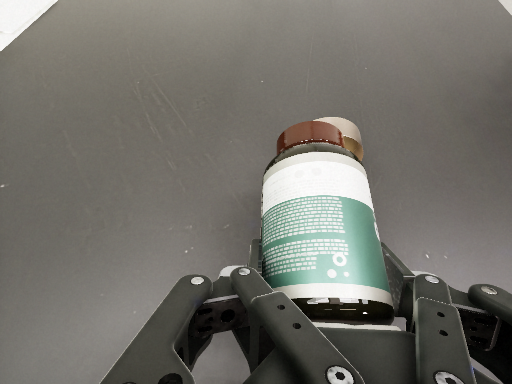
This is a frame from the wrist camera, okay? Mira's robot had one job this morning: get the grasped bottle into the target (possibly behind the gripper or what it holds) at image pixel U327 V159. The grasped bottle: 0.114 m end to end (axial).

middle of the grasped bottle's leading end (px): (309, 145)
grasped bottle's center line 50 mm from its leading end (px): (314, 209)
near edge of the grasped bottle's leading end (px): (305, 121)
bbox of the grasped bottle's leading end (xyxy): [276, 120, 343, 164]
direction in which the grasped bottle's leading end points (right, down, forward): [0.04, -0.85, 0.52]
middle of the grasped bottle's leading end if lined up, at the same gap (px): (328, 167)
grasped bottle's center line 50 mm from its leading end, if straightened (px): (316, 207)
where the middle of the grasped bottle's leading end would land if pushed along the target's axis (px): (308, 136)
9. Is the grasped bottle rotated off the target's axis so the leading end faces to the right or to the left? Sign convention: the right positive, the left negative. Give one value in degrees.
1
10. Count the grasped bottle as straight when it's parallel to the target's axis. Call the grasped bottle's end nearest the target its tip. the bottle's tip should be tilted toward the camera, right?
no
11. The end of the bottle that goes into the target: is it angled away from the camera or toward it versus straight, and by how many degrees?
Toward the camera, 3°
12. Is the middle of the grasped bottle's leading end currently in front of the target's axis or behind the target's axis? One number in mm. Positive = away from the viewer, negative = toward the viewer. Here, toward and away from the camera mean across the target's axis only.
-27.5
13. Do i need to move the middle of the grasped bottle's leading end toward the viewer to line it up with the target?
no
